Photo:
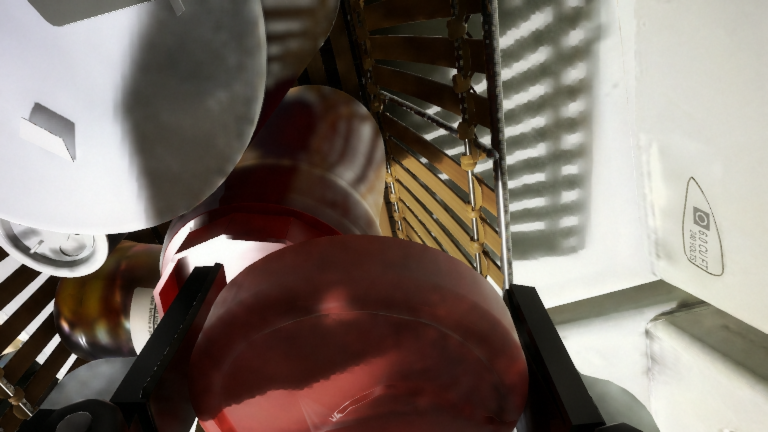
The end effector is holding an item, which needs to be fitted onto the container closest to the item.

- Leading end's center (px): x=361, y=357
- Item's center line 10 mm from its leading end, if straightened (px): x=358, y=398
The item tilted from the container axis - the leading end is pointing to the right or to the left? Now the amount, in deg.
Left, 1°
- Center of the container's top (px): x=261, y=320
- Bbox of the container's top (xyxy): [154, 234, 364, 386]
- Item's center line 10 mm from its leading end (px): x=360, y=398
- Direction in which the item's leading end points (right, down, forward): [-0.01, -0.54, 0.84]
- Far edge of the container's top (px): x=252, y=384
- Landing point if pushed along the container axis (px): x=366, y=280
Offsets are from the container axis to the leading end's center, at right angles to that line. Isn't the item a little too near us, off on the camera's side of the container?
Yes
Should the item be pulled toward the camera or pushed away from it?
pushed
